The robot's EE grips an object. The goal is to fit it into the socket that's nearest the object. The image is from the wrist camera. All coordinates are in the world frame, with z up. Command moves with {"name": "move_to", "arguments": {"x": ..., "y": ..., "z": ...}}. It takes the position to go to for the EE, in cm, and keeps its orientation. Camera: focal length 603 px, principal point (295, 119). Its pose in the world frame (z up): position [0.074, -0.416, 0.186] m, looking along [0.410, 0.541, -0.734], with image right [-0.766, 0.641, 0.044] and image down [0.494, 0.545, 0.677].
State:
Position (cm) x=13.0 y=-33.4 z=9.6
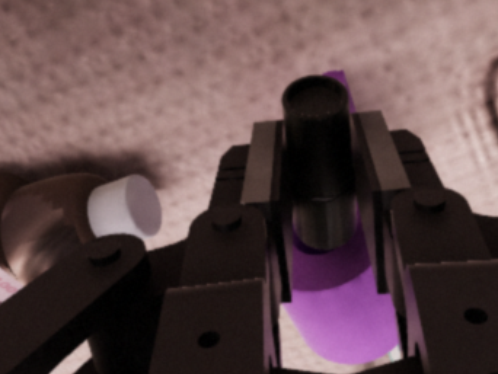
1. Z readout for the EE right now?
9.6
